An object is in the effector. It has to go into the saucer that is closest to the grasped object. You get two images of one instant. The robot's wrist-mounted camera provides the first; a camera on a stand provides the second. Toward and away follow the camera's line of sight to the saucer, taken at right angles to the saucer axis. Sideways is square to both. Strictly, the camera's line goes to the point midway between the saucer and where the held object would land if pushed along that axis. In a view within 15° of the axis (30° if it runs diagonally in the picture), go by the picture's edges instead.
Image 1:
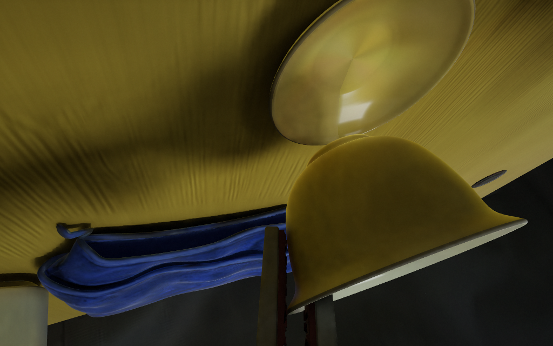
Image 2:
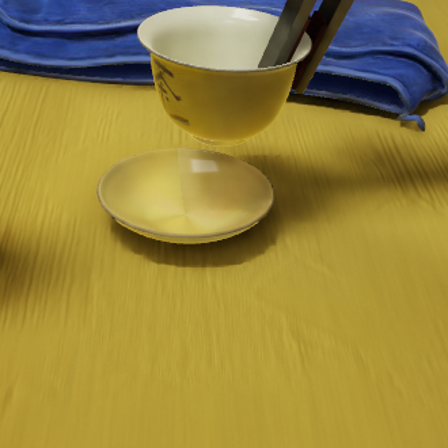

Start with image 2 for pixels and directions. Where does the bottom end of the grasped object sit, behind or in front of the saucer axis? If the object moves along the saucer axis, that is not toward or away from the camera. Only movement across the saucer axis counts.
Behind
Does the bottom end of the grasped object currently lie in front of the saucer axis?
No
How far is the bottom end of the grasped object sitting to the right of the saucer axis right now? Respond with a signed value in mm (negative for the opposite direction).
+17
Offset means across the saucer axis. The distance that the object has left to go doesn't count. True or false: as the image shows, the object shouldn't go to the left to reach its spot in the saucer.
False
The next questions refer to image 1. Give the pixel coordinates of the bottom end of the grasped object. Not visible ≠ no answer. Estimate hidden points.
(339, 156)
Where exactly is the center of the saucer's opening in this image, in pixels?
(368, 83)
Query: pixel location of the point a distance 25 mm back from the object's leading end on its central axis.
(362, 203)
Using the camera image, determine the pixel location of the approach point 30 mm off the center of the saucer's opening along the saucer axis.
(400, 134)
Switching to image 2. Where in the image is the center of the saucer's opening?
(186, 188)
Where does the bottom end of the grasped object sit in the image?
(219, 132)
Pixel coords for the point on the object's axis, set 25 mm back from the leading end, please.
(221, 90)
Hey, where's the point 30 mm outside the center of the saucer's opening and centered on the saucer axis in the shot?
(187, 138)
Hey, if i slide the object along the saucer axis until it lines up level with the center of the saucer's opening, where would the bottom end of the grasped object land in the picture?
(217, 170)
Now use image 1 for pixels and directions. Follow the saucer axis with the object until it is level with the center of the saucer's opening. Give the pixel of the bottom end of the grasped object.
(319, 118)
